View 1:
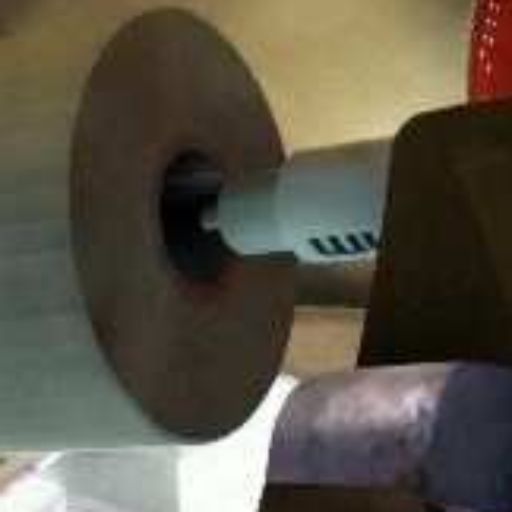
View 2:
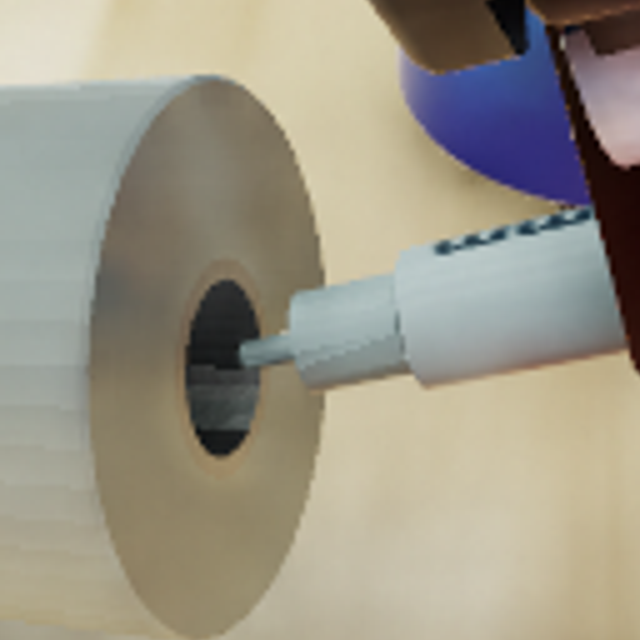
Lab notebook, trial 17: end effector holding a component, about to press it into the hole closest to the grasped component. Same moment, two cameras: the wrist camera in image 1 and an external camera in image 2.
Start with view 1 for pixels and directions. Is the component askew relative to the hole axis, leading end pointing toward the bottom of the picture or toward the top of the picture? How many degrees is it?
0°
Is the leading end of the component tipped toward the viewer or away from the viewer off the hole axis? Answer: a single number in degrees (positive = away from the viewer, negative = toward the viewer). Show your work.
Leading end at [202, 219]
20 mm back along its center line: [336, 202]
If it were straight, that would be at [359, 197]
The difference has a component of 18.7 px toward the viewer
At about 4.08 px/mm, that's 18.7 / 4.08 = 4.6 mm
Its tail end leans asin(4.6 / 20) = 13° that way, so its leading end points away from the viewer
Final answer: +13
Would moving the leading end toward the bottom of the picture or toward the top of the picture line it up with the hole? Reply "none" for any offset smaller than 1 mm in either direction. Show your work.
Leading end at [202, 219], hole at [197, 217]
Gap along the axis ≈ 1.2 mm
Pushed straight in, it lands at [193, 220]
Its miss has a component of 2.4 px toward the bottom of the picture
Scale that way ≈ 8.89 px/mm
Offset = 2.4 / 8.89 = 0.3 mm
Final answer: none
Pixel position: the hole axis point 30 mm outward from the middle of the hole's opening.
[437, 184]
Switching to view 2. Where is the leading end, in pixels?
[238, 358]
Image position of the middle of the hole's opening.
[225, 369]
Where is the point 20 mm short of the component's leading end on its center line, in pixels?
[455, 312]
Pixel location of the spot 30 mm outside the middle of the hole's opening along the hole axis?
[555, 381]
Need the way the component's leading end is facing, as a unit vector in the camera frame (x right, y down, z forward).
[-0.90, 0.10, 0.41]
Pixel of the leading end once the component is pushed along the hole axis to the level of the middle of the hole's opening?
[225, 357]
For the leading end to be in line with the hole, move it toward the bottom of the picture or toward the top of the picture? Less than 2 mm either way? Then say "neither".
neither
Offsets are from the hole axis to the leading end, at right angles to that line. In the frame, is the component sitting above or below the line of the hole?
Above
